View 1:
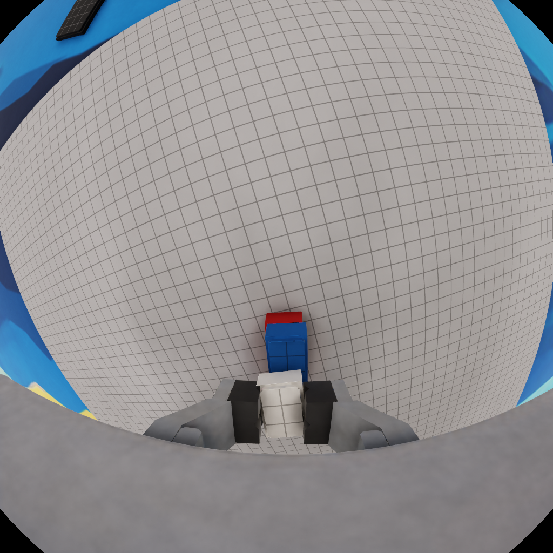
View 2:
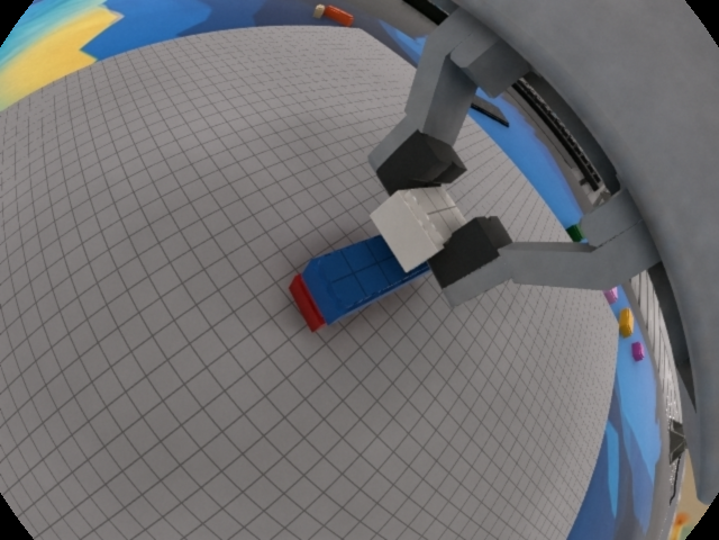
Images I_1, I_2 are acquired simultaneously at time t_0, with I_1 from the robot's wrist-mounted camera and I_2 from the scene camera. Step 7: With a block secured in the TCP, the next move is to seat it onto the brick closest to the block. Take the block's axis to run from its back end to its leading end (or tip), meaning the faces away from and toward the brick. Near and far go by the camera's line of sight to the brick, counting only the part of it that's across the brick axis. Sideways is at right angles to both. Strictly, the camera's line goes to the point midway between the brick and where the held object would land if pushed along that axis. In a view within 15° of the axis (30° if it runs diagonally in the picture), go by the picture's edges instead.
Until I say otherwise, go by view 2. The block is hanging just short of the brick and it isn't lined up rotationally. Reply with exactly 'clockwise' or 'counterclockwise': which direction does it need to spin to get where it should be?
clockwise

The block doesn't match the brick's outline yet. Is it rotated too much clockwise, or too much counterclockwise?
It's rotated too much counterclockwise.

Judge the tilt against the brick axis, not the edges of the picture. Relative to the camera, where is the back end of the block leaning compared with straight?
Away from the camera

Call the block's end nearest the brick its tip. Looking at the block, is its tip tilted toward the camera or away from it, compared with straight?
toward

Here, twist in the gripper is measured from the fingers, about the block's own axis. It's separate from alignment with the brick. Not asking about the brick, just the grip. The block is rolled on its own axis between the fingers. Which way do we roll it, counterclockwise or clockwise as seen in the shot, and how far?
Clockwise, 8°
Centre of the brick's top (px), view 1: (288, 386)
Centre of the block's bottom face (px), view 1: (283, 398)
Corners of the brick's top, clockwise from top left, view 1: (267, 341), (305, 340), (305, 419), (275, 420)
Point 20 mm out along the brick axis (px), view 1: (287, 424)
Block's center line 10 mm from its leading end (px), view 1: (283, 412)
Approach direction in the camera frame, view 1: [0.05, -0.33, 0.94]
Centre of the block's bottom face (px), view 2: (410, 234)
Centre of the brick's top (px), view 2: (398, 253)
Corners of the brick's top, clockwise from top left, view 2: (316, 258), (435, 215), (457, 250), (344, 309)
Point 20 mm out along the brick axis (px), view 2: (442, 214)
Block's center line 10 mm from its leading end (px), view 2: (439, 213)
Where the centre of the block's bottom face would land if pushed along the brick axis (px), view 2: (396, 247)
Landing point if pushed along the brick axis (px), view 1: (284, 385)
